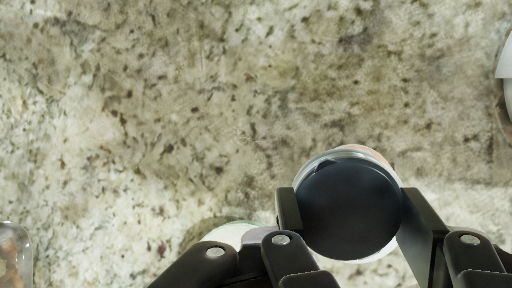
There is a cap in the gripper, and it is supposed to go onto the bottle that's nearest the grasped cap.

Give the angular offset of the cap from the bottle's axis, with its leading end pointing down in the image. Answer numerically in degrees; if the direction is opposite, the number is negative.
-11.7
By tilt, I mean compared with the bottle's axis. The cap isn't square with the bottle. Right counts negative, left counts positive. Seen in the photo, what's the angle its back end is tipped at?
-10.2°
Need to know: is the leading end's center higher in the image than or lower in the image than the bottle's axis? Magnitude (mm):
higher, 12 mm
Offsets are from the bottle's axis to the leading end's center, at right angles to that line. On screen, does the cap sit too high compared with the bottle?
Yes
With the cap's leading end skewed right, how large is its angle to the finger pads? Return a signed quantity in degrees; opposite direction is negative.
0.5
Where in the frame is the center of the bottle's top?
(353, 222)
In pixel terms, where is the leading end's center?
(342, 197)
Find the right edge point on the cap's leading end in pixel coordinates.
(394, 196)
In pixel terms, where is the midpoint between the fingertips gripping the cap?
(343, 210)
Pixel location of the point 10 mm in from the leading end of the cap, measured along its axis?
(346, 208)
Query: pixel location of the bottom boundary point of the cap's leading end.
(339, 244)
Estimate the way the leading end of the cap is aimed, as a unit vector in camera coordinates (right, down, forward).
[0.03, -0.27, 0.96]
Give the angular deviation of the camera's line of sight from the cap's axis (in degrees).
24.3 deg
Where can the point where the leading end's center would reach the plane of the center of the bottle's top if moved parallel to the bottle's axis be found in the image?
(342, 192)
